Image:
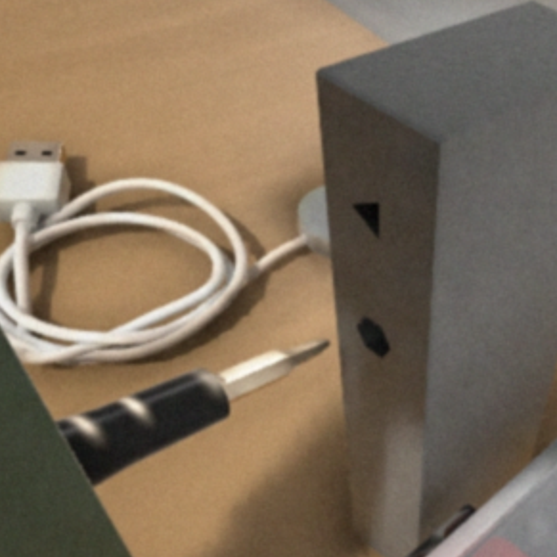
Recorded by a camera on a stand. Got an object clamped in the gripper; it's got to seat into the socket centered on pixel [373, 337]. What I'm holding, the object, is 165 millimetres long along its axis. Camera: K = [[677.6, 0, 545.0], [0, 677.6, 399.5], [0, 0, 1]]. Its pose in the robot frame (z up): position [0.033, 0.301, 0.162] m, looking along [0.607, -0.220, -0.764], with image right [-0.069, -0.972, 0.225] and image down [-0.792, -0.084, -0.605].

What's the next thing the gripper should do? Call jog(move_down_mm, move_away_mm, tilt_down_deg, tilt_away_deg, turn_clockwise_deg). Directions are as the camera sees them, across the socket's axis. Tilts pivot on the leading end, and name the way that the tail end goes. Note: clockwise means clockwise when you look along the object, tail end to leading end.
jog(2.8, -6.8, 7, 9, 0)

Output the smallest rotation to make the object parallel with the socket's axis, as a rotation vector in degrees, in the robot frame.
[-7, -8, 1]

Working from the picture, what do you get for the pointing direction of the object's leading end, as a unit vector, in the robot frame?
[0.73, -0.65, -0.19]
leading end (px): (328, 342)
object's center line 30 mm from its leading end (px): (117, 435)
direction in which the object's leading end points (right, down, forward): [0.54, -0.41, 0.73]
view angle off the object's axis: 56°
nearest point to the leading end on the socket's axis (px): (358, 346)
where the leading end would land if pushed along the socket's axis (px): (342, 333)
